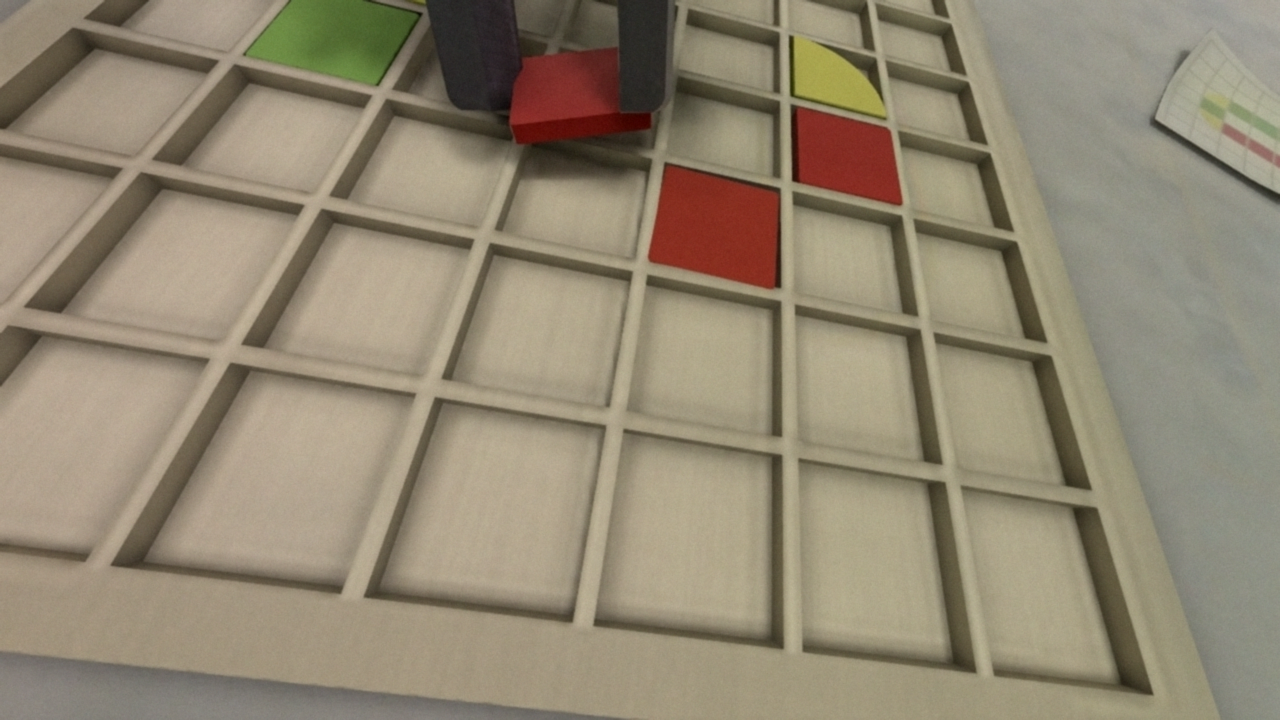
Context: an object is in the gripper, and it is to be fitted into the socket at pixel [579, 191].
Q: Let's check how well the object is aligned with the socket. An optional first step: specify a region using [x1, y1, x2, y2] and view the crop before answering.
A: [430, 10, 790, 370]
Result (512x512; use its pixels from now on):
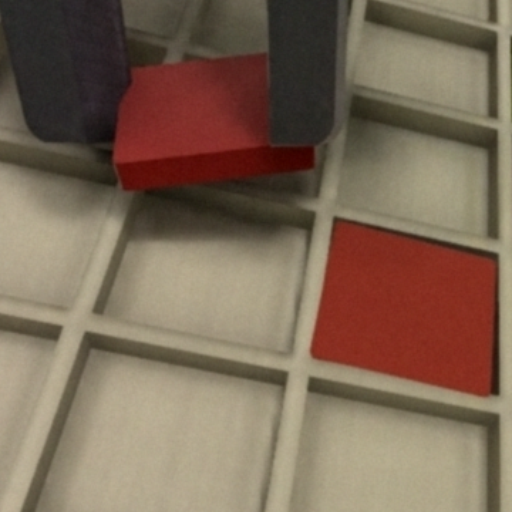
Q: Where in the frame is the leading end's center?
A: x=216, y=130
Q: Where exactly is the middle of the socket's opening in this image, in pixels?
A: x=212, y=258
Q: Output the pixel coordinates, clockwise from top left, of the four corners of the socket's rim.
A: x=140, y=171, x=317, y=211, x=292, y=354, x=90, y=313
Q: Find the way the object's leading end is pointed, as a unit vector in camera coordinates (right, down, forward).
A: [0.05, 0.50, 0.86]
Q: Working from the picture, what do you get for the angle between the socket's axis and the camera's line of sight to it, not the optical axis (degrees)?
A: 45°
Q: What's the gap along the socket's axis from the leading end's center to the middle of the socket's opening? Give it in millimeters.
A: 5.7 mm
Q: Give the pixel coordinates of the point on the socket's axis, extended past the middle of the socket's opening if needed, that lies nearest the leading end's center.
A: x=212, y=224
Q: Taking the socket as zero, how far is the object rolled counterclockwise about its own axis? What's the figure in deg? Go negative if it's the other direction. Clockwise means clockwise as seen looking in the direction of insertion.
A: 14
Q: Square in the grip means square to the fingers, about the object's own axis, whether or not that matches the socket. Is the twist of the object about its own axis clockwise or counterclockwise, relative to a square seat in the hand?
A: Counterclockwise
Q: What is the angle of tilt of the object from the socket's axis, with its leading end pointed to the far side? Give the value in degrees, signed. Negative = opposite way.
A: -10
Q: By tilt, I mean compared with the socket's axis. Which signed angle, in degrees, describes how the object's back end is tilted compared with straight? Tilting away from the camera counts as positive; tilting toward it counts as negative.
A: +10°
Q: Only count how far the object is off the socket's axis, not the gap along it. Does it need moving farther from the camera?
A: No.
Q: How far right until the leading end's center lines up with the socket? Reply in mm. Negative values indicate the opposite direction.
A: -0.6
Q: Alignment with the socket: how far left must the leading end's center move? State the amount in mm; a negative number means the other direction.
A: 0.6
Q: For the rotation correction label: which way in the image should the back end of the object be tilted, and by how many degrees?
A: Right, 10°
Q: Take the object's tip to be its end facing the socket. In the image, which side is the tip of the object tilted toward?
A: Right
